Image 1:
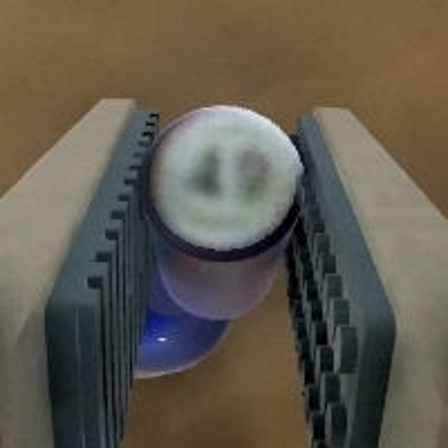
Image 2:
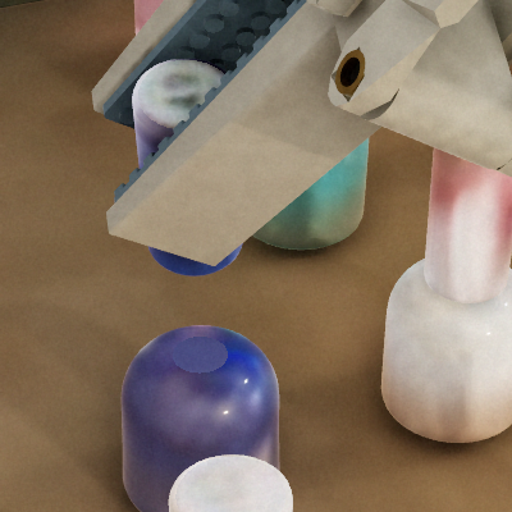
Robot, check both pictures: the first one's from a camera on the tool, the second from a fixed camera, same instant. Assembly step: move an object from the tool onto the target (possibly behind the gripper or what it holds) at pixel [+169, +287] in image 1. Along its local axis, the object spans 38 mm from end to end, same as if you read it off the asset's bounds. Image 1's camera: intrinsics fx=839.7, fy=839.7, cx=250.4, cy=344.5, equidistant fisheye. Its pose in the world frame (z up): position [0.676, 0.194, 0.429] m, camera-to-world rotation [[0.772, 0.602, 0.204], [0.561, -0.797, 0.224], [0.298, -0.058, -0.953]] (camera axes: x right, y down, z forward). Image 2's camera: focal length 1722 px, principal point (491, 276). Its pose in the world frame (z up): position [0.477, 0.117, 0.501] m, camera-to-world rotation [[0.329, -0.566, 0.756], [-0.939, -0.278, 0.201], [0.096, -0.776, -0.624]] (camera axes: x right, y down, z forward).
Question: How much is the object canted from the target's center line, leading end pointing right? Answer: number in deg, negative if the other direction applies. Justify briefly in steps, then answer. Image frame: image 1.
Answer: Leading end at (217, 263)
30 mm back along its center line: (221, 201)
If it were straight, that would be at (289, 222)
The difference has a component of 65.1 px left
At about 8.79 px/mm, that's 65.1 / 8.79 = 7.4 mm
Its rear end leans asin(7.4 / 30) = 14° that way, so its leading end points right
=> 14
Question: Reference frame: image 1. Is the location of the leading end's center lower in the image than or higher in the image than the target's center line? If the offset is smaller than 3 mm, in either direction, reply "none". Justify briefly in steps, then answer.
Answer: Leading end at (217, 263), target at (169, 287)
Gap along the axis ≈ 25.2 mm
Pushed straight on, it lands at (179, 285)
Its miss has a component of 1.7 px up in the image
Scale that way ≈ 5.78 px/mm
Offset = 1.7 / 5.78 = 0.3 mm
=> none
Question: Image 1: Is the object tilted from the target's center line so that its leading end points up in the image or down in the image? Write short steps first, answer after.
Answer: Leading end at (217, 263)
30 mm back along its center line: (221, 201)
If it were straight, that would be at (289, 222)
The difference has a component of 18.6 px up in the image
At about 8.95 px/mm, that's 18.6 / 8.95 = 2.1 mm
Its rear end leans asin(2.1 / 30) = 4° that way, so its leading end points down in the image
=> Down
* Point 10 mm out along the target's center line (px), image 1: (182, 279)
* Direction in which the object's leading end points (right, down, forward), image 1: [-0.05, 0.13, 0.99]
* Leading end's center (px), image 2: (195, 239)
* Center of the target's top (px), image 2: (200, 354)
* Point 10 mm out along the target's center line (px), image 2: (199, 312)
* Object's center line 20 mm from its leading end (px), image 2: (190, 166)
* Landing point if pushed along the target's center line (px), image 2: (197, 348)
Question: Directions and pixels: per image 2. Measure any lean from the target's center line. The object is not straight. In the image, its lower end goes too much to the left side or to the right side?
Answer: right
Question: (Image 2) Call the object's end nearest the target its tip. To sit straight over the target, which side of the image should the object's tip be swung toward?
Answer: Left
